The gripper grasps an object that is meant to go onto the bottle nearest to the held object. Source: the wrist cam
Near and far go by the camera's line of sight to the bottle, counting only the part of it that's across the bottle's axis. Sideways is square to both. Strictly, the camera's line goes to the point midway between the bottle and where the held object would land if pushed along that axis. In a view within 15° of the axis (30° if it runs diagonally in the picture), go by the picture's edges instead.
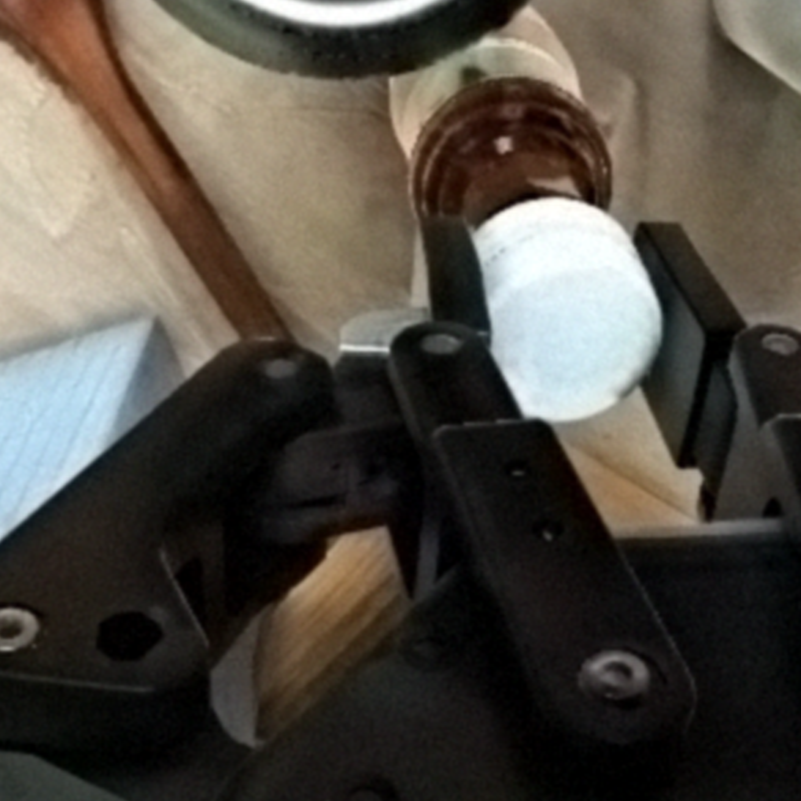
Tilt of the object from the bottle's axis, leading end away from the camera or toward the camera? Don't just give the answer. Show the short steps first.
If it were straight, the object would be seen about 25° from end-on
It's seen about 30° from end-on
Its rear end leans 30 - 25 = 5° away from the camera, so its leading end points toward the camera
Answer: Toward
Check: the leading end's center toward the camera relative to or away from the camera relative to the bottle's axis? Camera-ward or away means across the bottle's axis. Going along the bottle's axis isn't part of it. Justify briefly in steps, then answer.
Leading end at [545, 283], bottle at [533, 247]
Gap along the axis ≈ 26.8 mm
Pushed straight on, it lands at [525, 222]
Its miss has a component of 27.1 px toward the camera
Scale that way ≈ 5.17 px/mm
Offset = 27.1 / 5.17 = 5.2 mm
Answer: Toward
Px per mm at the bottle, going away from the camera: 5.1
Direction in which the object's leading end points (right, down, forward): [0.00, -0.37, 0.93]
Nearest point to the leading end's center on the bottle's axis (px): [554, 312]
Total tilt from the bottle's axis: 5°
